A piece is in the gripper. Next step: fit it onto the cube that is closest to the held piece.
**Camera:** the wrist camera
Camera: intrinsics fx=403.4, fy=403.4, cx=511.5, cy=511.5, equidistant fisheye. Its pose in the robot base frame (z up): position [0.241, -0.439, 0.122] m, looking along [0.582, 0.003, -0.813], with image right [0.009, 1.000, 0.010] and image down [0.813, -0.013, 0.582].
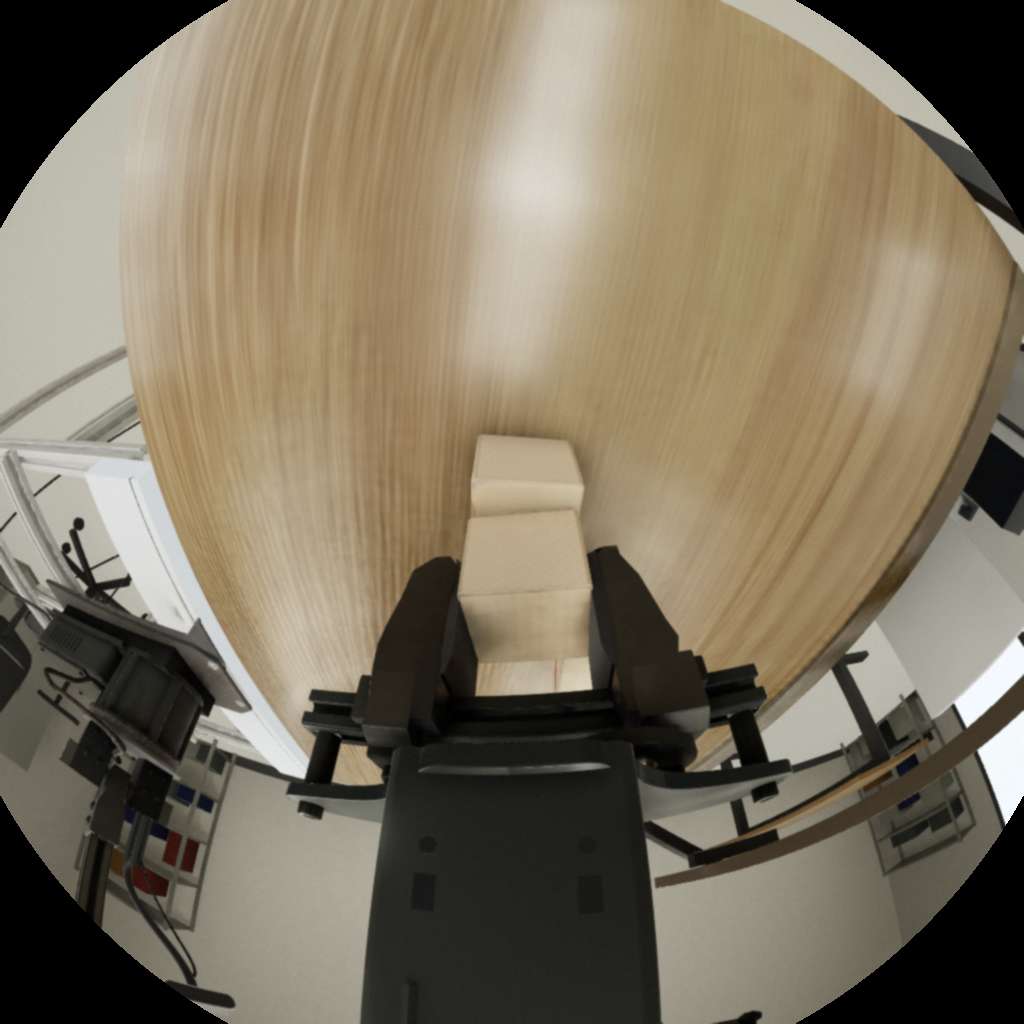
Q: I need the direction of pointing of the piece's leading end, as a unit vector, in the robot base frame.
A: [0.00, 0.01, -1.00]
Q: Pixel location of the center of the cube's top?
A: [524, 526]
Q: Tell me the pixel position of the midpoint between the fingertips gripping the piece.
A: [528, 584]
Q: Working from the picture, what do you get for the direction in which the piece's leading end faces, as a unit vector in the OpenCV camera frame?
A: [0.00, -0.58, 0.81]
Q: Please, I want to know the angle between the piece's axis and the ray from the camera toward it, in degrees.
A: 41.5°
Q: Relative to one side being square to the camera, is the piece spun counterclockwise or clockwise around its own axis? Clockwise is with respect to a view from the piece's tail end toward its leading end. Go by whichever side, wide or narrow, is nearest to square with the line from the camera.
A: counterclockwise
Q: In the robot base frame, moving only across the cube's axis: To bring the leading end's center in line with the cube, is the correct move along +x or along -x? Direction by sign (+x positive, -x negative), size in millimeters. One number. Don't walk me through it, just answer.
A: -9.2
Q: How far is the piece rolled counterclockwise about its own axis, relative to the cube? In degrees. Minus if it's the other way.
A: 9.9
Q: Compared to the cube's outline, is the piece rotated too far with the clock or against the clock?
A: against
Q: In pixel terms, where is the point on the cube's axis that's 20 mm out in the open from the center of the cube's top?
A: [527, 574]
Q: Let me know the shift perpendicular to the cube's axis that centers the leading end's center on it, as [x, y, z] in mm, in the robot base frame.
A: [-9.2, -0.9, 0.0]
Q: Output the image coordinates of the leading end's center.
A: [527, 553]
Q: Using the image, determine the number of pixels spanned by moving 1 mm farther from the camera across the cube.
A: 2.7
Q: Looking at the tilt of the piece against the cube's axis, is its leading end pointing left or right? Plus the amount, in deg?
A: right, 0.8°
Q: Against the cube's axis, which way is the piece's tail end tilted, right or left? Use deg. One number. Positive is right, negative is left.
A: -0.8
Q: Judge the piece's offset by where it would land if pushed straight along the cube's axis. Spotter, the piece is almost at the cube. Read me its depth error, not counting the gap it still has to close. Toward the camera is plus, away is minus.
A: -9.2 mm
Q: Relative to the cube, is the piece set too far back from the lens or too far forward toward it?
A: Too far back from the lens, 9.2 mm.
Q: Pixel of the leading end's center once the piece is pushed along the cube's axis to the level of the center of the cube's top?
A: [527, 549]
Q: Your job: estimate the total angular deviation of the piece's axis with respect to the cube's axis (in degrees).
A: 0.8°
